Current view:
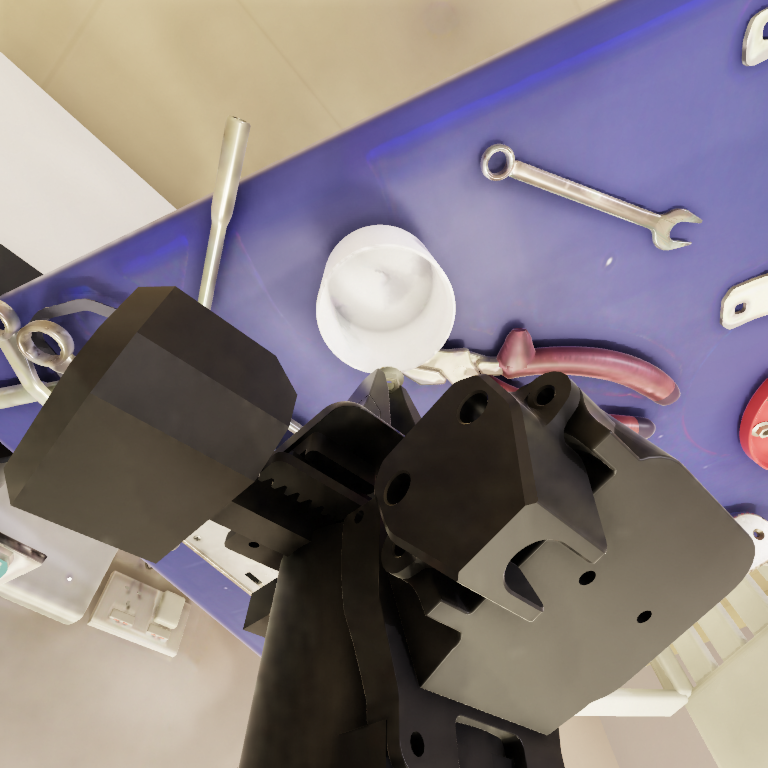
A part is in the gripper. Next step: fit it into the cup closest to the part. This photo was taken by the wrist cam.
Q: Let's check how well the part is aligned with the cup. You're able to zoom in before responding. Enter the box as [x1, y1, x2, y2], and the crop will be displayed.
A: [230, 190, 540, 500]
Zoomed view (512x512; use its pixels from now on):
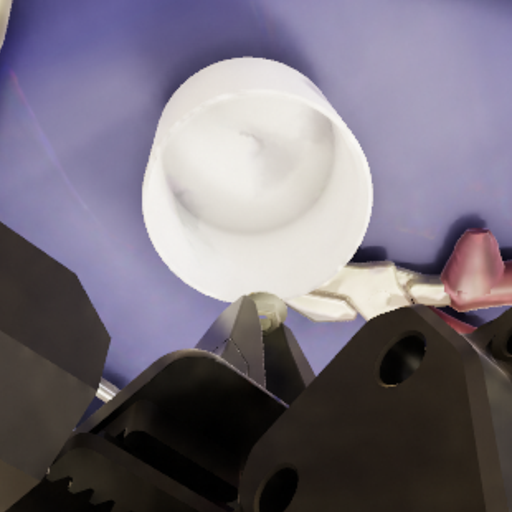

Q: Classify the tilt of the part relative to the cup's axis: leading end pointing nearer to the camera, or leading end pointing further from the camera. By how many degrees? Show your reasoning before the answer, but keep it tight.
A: If it were straight, the part would be seen about 33° from end-on
It's seen about 38° from end-on
Its back end leans 38 - 33 = 5° further from the camera, so its leading end points nearer to the camera
Answer: nearer, 5°

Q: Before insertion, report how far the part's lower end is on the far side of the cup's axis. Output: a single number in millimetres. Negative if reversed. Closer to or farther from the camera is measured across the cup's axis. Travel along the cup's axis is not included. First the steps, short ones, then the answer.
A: Leading end at (261, 311), cup at (258, 206)
Gap along the axis ≈ 26.0 mm
Pushed straight in, it lands at (255, 264)
Its miss has a component of 57.0 px further from the camera
Scale that way ≈ 3.02 px/mm
Offset = 57.0 / 3.02 = 18.9 mm
Answer: 18.9
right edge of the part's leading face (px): (287, 308)
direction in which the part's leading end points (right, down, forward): [0.01, -0.62, 0.78]
